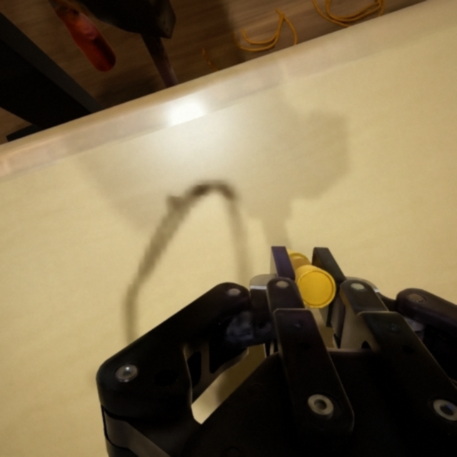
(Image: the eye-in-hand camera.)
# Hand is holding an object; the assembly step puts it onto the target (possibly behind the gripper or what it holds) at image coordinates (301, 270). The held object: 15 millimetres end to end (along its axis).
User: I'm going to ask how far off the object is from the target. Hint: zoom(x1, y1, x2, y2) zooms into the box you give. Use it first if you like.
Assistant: zoom(250, 230, 350, 330)
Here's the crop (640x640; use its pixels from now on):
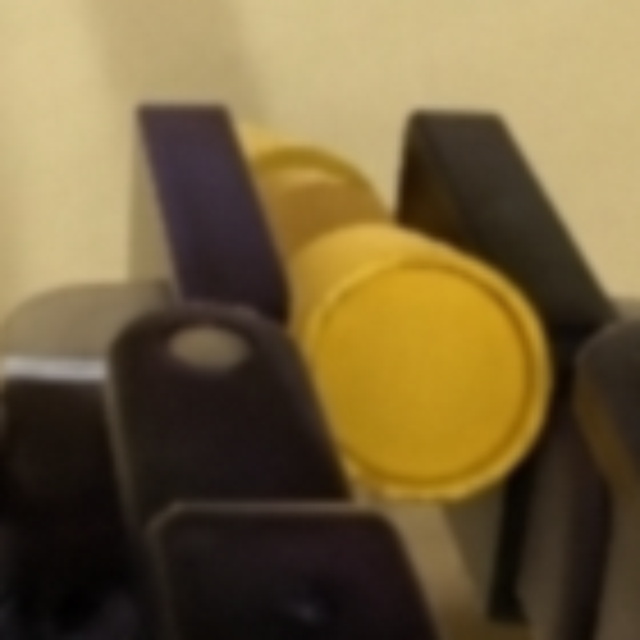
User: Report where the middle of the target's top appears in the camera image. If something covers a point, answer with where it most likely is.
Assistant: [327, 261]
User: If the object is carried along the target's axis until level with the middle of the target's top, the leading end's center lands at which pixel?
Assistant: [344, 318]
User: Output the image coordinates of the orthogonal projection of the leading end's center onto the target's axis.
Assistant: [353, 277]
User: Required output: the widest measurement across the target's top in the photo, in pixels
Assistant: 163 px
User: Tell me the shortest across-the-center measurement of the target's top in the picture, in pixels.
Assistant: 159 px
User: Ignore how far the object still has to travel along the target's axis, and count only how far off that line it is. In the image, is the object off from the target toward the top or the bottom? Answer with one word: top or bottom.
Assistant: bottom
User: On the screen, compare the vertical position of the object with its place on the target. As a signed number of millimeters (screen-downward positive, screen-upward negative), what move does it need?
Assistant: -4.1 mm
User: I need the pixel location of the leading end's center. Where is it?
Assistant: [372, 338]
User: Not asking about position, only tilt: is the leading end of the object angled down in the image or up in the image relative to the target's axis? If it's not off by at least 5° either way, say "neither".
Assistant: neither
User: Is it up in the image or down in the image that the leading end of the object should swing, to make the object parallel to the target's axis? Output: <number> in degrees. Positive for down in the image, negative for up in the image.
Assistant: 0
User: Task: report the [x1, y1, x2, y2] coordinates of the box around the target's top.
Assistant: [246, 180, 408, 341]
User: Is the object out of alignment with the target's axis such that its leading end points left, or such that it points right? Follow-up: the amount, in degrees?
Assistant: 0°
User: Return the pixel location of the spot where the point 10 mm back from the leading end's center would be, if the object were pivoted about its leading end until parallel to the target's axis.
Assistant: [405, 362]
